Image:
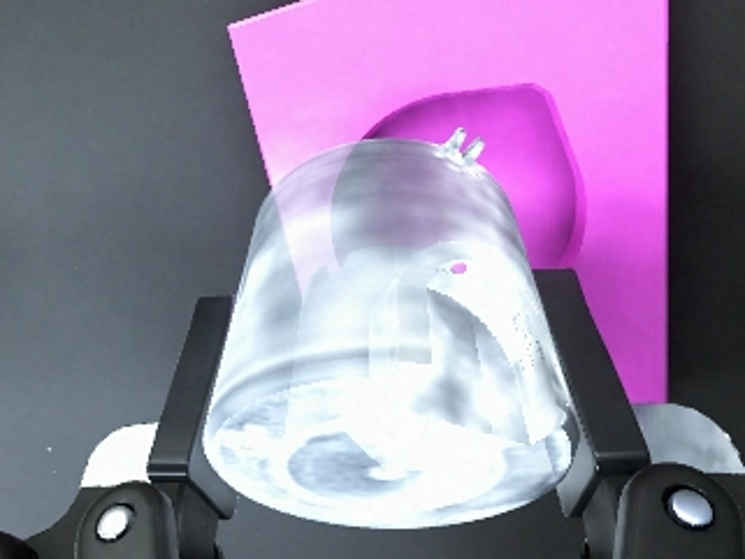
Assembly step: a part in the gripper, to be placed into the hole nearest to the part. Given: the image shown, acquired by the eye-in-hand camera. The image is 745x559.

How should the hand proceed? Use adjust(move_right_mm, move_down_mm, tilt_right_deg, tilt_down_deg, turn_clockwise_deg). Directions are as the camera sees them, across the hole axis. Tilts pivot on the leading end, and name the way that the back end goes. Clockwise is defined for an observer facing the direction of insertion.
adjust(14.5, -4.4, -10, -26, 0)
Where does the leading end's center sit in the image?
[388, 250]
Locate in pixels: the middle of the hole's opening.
[456, 220]
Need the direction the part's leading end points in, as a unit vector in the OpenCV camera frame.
[0.03, -0.75, 0.66]
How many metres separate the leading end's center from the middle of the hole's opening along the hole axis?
Can't tell exactly when looking along the axis: probably 0.0070 to 0.0200 m. A side view would help.
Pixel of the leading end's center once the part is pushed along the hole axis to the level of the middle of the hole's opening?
[396, 234]
